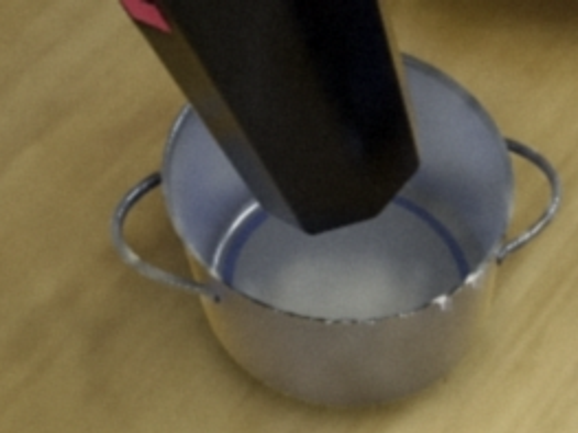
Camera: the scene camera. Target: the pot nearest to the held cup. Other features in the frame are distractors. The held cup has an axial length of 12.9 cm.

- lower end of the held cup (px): [340, 166]
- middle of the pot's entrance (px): [342, 173]
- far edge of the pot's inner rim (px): [334, 42]
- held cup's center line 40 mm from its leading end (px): [284, 42]
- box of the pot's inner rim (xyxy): [166, 43, 509, 318]
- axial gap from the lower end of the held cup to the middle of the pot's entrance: 12.5 mm
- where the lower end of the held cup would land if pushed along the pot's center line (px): [342, 197]
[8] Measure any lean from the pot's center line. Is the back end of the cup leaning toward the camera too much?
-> No
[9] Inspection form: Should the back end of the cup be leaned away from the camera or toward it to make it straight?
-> The back end should be leaned 5° toward the camera.
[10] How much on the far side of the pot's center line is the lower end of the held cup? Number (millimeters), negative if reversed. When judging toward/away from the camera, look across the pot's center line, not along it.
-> -9.8
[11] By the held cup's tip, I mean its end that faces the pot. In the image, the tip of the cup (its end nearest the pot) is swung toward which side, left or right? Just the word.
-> right
